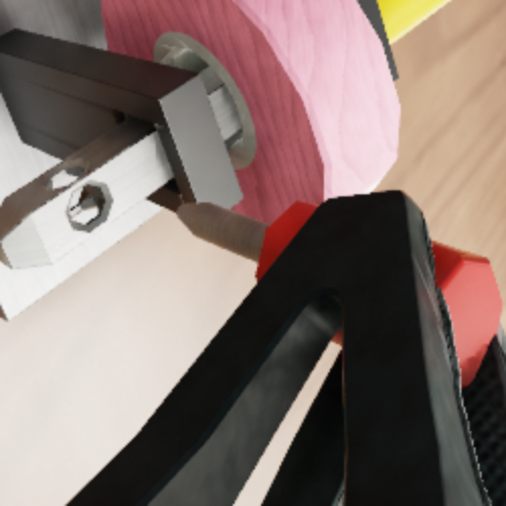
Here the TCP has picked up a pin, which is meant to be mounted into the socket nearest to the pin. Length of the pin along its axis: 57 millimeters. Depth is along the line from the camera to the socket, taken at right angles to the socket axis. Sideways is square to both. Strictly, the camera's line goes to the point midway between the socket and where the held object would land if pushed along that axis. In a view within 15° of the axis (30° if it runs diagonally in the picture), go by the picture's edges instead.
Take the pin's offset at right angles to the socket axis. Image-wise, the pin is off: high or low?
High

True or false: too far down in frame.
False

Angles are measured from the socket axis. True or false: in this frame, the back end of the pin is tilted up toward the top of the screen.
True

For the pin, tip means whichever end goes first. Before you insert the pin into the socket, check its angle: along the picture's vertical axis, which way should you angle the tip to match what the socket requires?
Up

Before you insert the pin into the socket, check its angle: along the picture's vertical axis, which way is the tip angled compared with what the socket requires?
Down
